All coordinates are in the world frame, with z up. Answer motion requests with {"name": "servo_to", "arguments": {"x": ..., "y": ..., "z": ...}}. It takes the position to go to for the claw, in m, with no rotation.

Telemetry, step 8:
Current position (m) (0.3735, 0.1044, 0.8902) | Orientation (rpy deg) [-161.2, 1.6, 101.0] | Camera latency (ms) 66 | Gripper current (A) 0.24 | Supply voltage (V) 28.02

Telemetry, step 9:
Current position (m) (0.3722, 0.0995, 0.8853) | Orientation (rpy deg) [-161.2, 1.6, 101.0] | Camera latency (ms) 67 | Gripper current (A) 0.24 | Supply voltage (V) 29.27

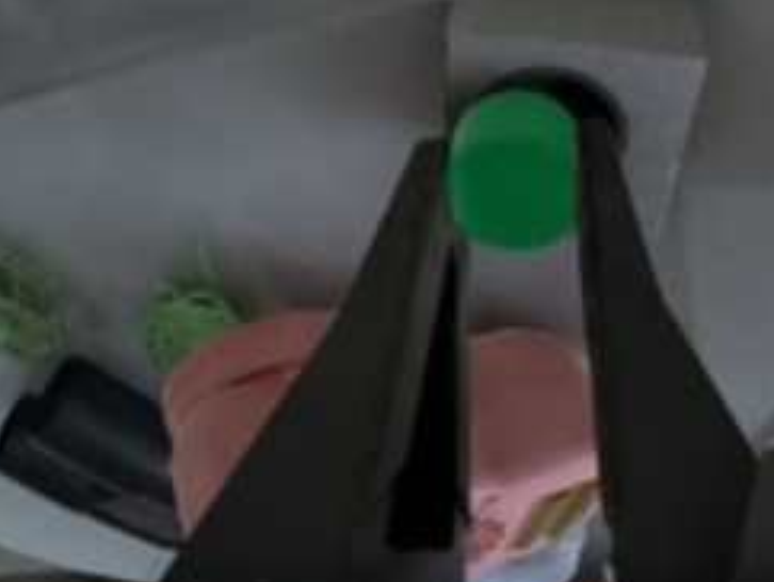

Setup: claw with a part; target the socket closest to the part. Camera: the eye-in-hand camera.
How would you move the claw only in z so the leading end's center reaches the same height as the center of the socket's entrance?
{"name": "servo_to", "arguments": {"x": 0.3722, "y": 0.0995, "z": 0.8816}}
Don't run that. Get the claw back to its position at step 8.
{"name": "servo_to", "arguments": {"x": 0.3735, "y": 0.1044, "z": 0.8902}}
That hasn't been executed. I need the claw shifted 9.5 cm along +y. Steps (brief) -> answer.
Now at (0.3722, 0.0995, 0.8853)
Move by (0.0000, 0.0950, 0.0000)
x: 0.3722 + 0.0000 = 0.3722
y: 0.0995 + 0.0950 = 0.1945
z: 0.8853 + 0.0000 = 0.8853
=> {"name": "servo_to", "arguments": {"x": 0.3722, "y": 0.1945, "z": 0.8853}}
